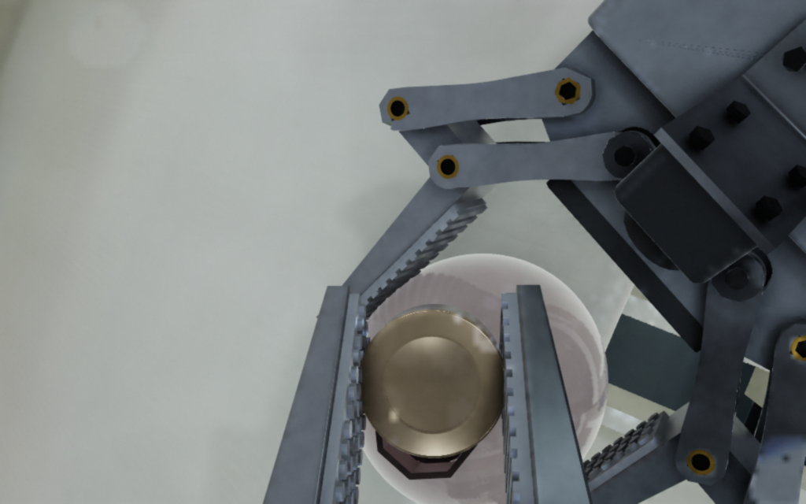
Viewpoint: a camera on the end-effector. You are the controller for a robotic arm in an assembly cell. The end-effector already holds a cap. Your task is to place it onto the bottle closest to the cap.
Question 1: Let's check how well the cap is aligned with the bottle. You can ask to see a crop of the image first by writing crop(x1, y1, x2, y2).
crop(230, 184, 550, 504)
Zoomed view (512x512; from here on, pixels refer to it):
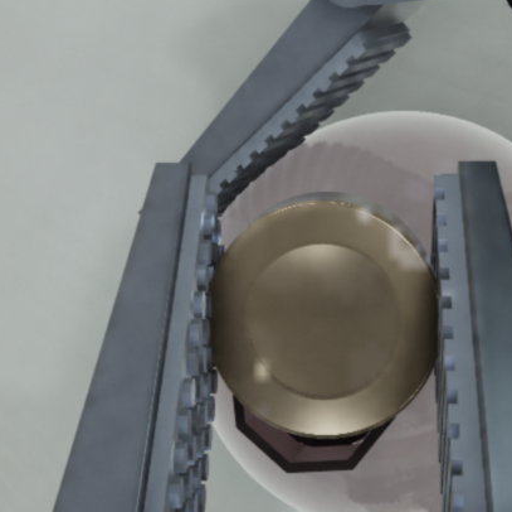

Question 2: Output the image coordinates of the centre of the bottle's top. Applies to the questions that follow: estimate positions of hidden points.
(311, 388)

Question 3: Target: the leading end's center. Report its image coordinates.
(328, 300)

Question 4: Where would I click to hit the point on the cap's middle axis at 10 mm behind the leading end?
(324, 313)

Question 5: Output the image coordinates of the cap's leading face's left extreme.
(219, 300)

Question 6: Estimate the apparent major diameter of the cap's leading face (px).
221 px

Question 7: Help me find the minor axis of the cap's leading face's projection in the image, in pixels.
216 px

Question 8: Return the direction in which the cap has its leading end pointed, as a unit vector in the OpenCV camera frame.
[0.08, 0.00, 1.00]

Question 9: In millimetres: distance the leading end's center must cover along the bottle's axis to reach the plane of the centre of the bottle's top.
2.6 mm

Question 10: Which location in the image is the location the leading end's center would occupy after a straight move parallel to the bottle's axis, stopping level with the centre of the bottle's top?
(332, 298)

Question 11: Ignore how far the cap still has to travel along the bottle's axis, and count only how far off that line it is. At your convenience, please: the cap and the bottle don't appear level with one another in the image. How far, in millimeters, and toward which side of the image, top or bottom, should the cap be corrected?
Toward the bottom, 12.2 mm

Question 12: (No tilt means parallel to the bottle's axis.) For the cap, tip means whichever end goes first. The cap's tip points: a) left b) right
a

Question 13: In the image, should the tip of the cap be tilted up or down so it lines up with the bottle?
down

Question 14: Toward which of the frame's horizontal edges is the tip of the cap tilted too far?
Toward the top edge

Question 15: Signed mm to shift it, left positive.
2.9 mm

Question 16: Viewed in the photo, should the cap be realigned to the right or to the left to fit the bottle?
Left
